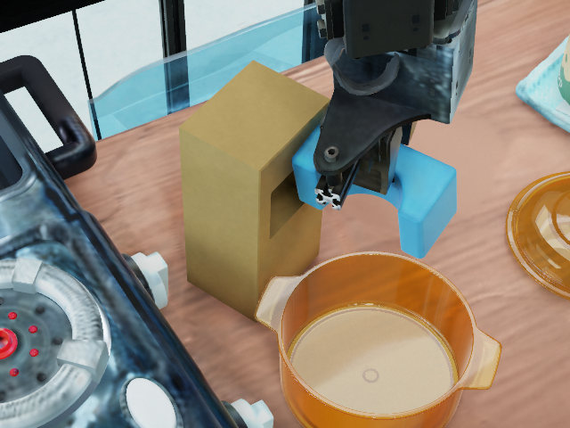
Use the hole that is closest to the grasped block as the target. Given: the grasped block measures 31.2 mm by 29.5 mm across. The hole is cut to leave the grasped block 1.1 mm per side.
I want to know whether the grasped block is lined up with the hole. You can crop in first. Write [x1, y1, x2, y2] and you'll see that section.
[170, 0, 460, 290]
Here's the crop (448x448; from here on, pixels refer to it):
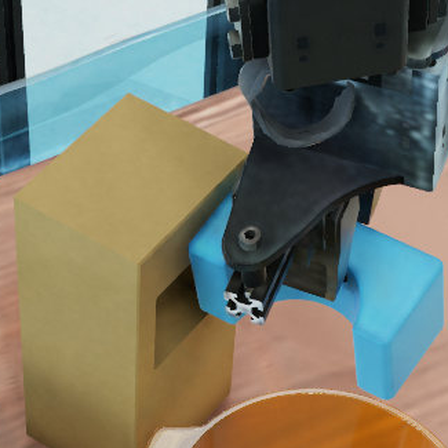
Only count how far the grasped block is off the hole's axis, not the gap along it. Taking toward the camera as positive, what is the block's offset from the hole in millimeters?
6 mm
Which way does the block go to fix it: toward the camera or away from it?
Away from the camera, 6 mm.
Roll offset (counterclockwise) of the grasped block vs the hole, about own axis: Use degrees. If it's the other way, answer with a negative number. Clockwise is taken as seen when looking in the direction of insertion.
10
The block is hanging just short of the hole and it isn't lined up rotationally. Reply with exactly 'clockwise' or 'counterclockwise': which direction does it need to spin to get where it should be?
clockwise
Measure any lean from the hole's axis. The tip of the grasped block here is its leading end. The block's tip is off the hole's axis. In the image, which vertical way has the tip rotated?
Down
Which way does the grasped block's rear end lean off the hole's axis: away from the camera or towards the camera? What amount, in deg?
Towards, 3°
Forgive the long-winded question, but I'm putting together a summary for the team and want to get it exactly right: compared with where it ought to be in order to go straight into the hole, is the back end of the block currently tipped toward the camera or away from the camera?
Toward
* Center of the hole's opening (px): (188, 300)
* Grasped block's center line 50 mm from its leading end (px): (372, 311)
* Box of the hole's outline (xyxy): [153, 228, 224, 371]
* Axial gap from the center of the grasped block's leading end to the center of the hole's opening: 2 mm
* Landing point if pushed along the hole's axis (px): (214, 236)
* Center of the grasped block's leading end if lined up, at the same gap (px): (195, 303)
